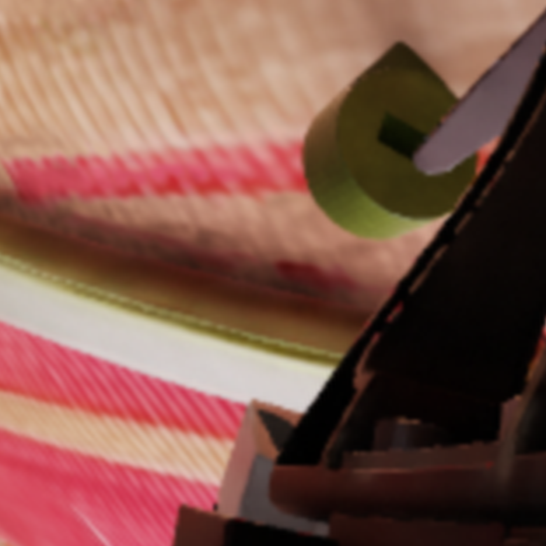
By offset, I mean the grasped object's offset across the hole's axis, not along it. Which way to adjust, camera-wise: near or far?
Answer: Far.

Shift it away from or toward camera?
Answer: Away

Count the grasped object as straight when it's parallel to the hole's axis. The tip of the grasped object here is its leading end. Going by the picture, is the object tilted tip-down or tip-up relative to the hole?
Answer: tip-down

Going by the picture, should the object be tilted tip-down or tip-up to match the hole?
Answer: tip-up

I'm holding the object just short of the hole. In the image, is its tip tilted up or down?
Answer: Down

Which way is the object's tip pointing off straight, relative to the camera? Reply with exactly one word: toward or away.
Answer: toward

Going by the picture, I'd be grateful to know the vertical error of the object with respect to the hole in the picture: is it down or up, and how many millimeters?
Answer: Down, 4.8 mm

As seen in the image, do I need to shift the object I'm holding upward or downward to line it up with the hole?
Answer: upward

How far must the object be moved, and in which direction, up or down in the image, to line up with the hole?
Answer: 4.8 mm up
